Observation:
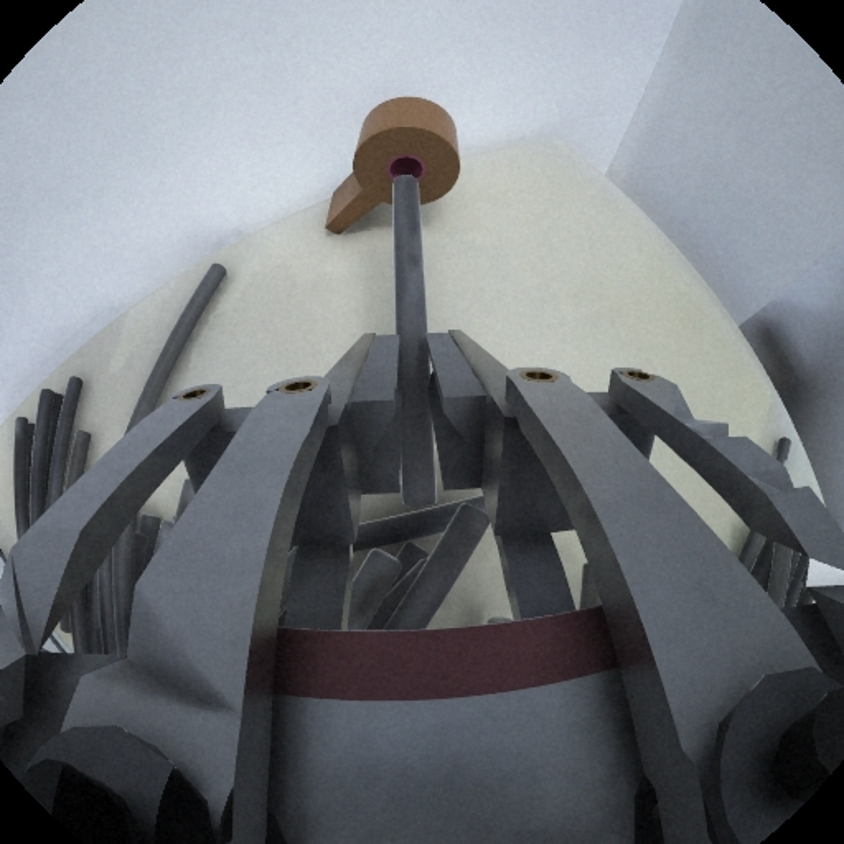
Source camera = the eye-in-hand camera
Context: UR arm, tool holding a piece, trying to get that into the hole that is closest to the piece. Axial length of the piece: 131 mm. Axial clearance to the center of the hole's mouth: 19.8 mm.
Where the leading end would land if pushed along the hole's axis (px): [407, 157]
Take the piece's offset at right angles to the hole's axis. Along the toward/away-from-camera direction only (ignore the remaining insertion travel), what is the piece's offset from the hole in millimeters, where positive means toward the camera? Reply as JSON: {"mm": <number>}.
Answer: {"mm": 7}
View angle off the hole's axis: 36°
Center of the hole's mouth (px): [406, 169]
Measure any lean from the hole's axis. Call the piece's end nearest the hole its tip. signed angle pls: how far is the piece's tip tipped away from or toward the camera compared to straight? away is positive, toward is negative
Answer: -6°
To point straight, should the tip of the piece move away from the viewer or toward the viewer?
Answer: away
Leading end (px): [405, 181]
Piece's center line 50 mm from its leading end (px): [409, 275]
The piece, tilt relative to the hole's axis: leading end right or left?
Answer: Left
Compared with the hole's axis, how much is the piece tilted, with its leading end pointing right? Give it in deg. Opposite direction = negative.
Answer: -4
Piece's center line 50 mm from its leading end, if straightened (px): [400, 266]
